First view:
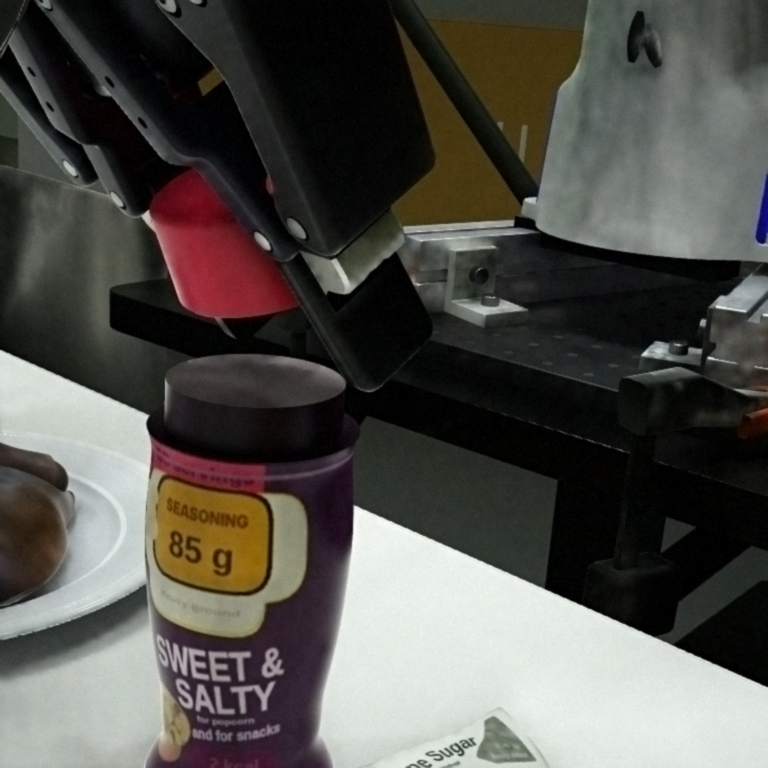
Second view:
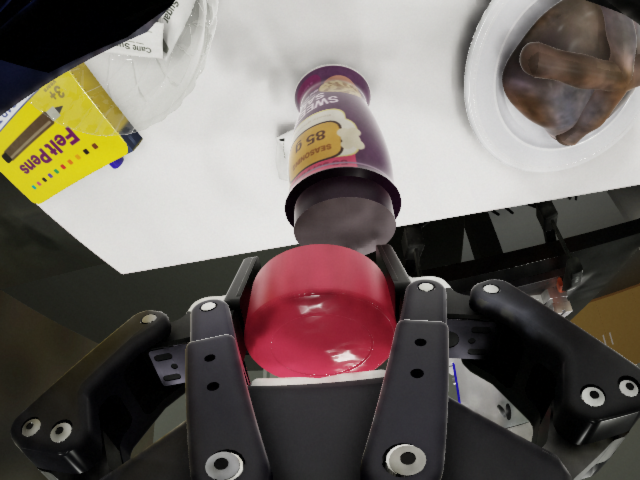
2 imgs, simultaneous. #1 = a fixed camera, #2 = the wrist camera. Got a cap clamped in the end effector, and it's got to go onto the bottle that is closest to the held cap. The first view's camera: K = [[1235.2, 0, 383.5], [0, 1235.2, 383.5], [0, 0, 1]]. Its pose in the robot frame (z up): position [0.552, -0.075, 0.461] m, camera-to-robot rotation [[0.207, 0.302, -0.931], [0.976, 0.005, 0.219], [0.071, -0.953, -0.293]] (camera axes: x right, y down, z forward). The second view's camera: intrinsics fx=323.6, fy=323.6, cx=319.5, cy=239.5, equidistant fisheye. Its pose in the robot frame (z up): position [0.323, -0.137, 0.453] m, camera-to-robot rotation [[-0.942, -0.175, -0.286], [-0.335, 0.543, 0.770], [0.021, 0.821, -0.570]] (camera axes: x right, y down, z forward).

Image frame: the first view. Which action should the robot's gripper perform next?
Swing the cap's rear end 19° to the right and 10° away from the viewer, pivoting on its leading end. Move the cap 5.8 mm to the left and 9.4 mm away from the viewer. Then guide it straight on.
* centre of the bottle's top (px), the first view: (256, 378)
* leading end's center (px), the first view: (287, 264)
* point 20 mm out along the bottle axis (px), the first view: (259, 295)
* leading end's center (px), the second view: (320, 299)
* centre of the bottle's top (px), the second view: (345, 231)
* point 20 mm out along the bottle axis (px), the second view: (348, 274)
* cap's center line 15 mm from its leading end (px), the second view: (320, 331)
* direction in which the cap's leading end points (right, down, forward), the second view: [-0.02, -0.55, 0.83]
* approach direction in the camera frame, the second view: [-0.02, -0.82, 0.57]
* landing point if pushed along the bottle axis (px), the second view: (318, 233)
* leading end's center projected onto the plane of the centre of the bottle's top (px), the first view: (280, 392)
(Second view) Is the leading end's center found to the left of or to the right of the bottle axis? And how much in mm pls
11.0 mm left
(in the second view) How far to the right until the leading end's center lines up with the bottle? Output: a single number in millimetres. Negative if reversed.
11.0
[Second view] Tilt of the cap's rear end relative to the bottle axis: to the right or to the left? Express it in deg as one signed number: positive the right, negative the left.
1
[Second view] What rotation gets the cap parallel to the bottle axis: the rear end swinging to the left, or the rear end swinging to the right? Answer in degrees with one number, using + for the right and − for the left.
-1
